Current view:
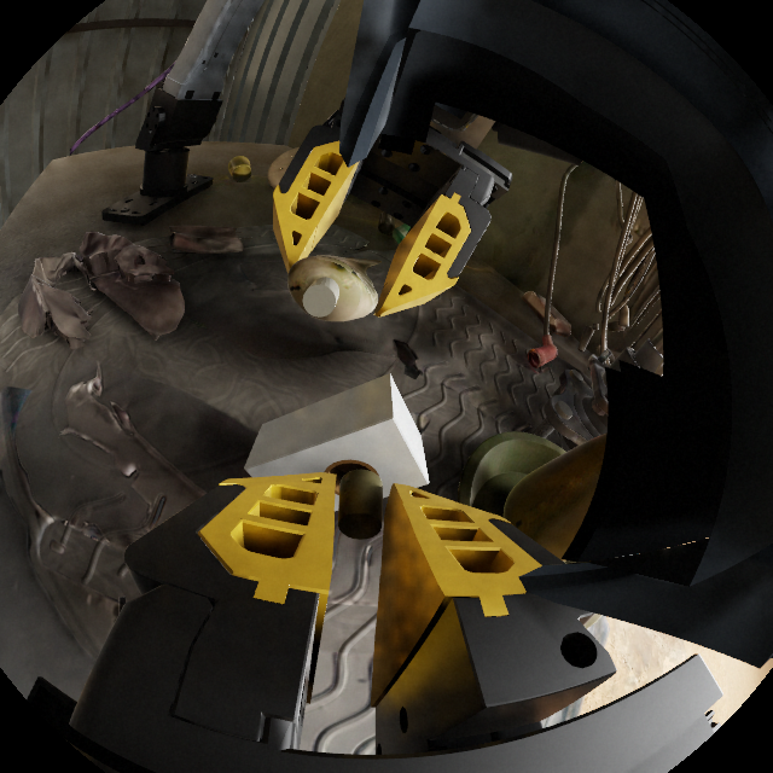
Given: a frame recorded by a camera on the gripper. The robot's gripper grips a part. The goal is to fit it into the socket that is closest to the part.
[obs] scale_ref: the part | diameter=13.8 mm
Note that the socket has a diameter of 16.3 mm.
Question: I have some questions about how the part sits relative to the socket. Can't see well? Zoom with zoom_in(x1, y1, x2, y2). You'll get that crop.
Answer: zoom_in(280, 420, 420, 560)
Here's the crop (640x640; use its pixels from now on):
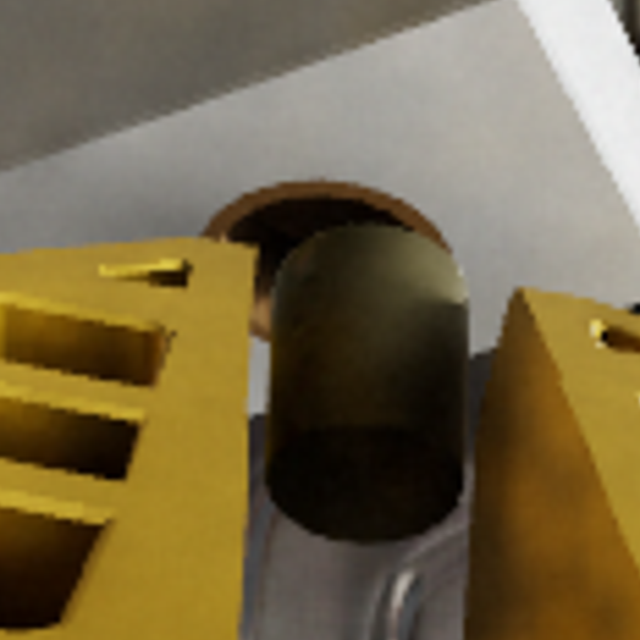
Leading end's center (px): x=370, y=294
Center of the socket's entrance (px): x=324, y=272
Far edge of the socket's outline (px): x=322, y=342
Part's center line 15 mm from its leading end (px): x=365, y=453
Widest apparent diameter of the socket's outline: 217 px
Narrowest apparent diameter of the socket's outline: 144 px
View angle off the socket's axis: 48 degrees
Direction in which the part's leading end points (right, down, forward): [-0.04, -0.44, 0.90]
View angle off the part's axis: 43 degrees
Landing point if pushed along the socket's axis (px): x=372, y=239
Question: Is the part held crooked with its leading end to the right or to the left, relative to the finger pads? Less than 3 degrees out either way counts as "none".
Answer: none
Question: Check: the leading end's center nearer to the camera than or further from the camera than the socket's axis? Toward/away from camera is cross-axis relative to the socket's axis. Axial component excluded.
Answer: Nearer
